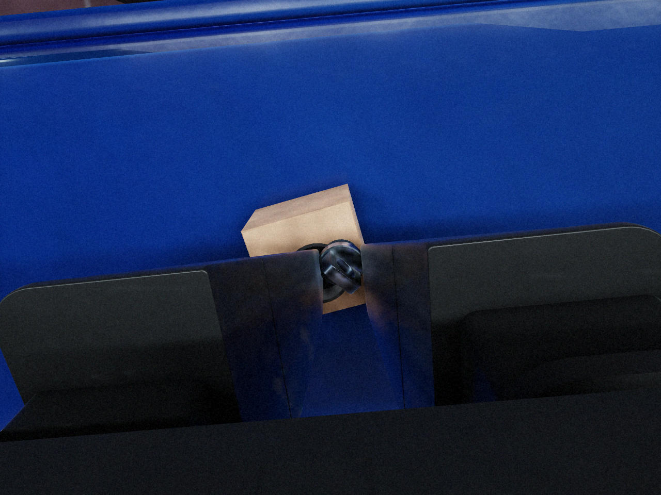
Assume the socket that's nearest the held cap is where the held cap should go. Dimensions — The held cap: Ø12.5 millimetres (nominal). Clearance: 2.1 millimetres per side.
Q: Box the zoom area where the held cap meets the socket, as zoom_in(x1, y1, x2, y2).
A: zoom_in(240, 170, 420, 350)
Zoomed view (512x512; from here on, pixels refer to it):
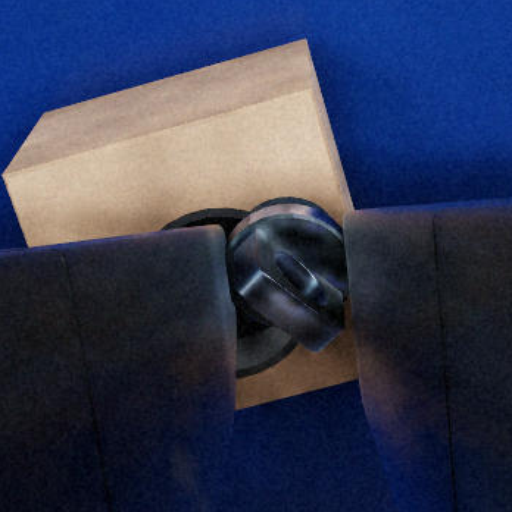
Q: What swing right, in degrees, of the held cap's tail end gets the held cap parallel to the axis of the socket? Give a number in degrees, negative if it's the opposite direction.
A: -1
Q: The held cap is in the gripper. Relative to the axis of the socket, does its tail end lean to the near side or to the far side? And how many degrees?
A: 10° to the far side
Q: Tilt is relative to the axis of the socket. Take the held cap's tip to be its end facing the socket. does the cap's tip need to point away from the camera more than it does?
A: yes
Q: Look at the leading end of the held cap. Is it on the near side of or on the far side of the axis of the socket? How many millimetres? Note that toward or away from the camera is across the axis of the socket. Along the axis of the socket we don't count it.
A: 6.8 mm to the near side
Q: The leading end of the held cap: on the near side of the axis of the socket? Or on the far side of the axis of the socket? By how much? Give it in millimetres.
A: 6.8 mm to the near side
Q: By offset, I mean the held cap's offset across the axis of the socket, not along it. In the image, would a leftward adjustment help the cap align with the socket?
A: Yes
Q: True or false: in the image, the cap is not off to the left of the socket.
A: True
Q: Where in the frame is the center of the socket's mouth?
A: [222, 295]
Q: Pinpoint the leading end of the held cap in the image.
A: [287, 241]
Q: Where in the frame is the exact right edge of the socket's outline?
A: [306, 298]
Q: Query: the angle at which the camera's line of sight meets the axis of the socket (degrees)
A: 22
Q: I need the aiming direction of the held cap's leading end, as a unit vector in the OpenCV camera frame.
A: [0.00, -0.47, 0.88]
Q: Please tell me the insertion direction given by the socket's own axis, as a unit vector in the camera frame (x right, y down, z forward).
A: [0.01, -0.32, 0.95]
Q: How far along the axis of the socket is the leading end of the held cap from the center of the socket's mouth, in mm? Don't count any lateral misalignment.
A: 2.0 mm
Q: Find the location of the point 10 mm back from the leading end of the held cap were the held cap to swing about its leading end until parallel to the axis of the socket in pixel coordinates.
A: [288, 277]
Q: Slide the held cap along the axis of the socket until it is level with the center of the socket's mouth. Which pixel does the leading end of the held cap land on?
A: [287, 234]
